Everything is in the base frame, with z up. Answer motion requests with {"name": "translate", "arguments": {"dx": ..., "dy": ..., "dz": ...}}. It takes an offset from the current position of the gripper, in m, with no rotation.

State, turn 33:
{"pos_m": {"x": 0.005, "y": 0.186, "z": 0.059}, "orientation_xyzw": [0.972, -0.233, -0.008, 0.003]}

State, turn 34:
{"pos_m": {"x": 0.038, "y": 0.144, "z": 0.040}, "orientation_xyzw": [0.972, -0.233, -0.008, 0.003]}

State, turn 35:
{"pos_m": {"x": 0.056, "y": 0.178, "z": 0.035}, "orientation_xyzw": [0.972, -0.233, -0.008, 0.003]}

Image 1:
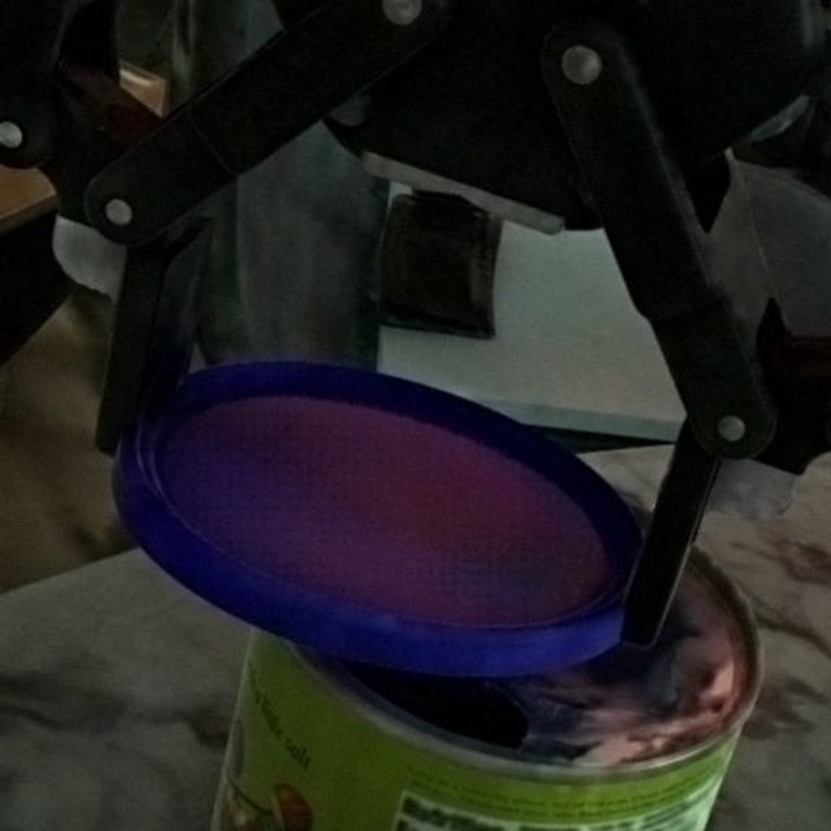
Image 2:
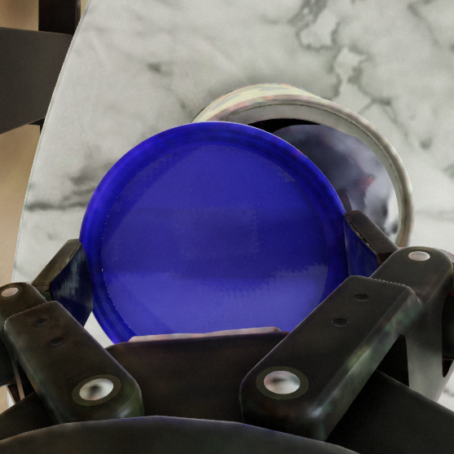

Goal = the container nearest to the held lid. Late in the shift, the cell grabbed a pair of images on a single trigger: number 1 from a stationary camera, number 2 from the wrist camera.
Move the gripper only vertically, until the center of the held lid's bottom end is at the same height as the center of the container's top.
{"name": "translate", "arguments": {"dx": 0.000, "dy": 0.000, "dz": -0.009}}
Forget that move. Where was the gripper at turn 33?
{"x": 0.005, "y": 0.186, "z": 0.059}
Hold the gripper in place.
{"name": "translate", "arguments": {"dx": 0.000, "dy": 0.000, "dz": 0.000}}
